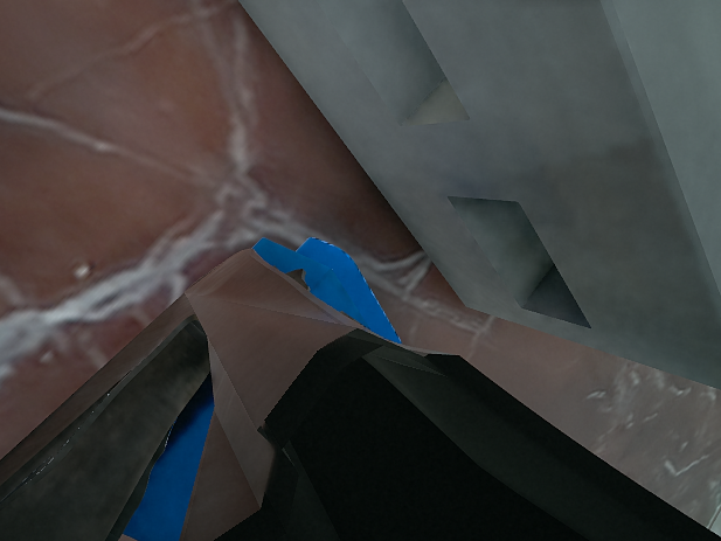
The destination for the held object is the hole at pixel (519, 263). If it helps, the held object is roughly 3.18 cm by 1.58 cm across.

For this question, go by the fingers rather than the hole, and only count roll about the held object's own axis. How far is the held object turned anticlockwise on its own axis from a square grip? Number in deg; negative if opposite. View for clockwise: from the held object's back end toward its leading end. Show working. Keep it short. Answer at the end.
Across its leading end, its midline runs from (337, 285) to (382, 307)
Square in the fingers, that would run from (341, 290) to (379, 301)
So it's rolled about 14° clockwise
Final answer: -14
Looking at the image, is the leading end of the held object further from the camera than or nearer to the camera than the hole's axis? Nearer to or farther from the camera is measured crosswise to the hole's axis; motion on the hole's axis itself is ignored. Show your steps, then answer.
Leading end at (359, 296), hole at (519, 263)
Gap along the axis ≈ 27.9 mm
Pushed straight in, it lands at (462, 175)
Its miss has a component of 34.2 px nearer to the camera
Scale that way ≈ 2.6 px/mm
Offset = 34.2 / 2.6 = 13.2 mm
Final answer: Nearer
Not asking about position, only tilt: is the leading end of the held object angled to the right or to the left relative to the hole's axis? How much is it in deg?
0 degrees
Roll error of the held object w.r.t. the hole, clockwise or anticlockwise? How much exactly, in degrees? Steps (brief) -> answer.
Across its leading end, its midline runs from (337, 285) to (382, 307)
Matched to the hole, that would run from (341, 290) to (378, 301)
So it's rolled about 15° clockwise
Final answer: Clockwise, 15 degrees
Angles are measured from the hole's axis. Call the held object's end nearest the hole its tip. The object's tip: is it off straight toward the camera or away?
Away, by 4°.
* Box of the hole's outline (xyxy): [446, 195, 592, 329]
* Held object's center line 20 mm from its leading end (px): (275, 393)
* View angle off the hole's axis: 64 degrees
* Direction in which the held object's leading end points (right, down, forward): [0.63, -0.71, 0.31]
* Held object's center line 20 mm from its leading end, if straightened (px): (275, 393)
